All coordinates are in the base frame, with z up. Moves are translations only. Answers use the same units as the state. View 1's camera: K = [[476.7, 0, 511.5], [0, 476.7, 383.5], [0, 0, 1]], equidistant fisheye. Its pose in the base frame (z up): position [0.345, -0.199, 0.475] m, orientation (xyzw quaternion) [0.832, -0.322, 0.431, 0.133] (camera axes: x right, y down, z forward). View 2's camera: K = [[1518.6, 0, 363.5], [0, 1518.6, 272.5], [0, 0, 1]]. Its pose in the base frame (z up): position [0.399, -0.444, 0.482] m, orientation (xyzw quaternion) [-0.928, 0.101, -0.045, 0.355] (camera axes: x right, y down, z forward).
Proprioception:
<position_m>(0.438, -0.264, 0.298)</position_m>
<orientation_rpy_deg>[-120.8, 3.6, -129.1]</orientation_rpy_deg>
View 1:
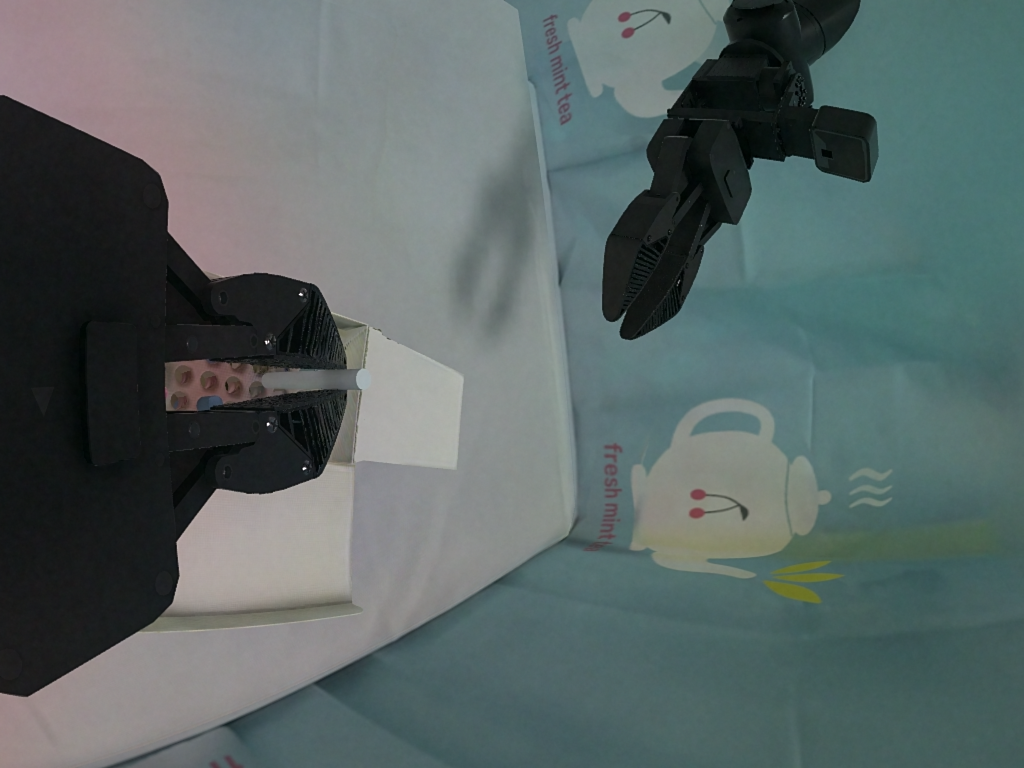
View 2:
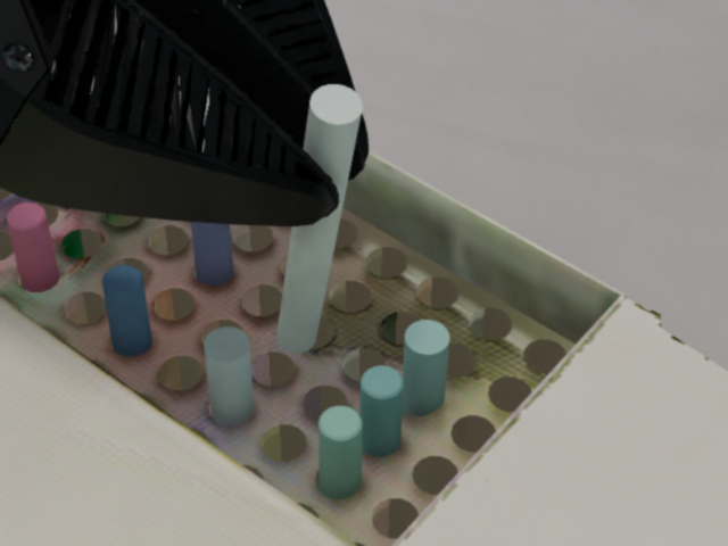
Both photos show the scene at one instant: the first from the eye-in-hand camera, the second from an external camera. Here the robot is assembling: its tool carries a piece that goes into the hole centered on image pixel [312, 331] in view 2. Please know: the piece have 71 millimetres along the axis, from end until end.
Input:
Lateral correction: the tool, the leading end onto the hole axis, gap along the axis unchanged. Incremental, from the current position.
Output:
(0.005, 0.007, 0.000)
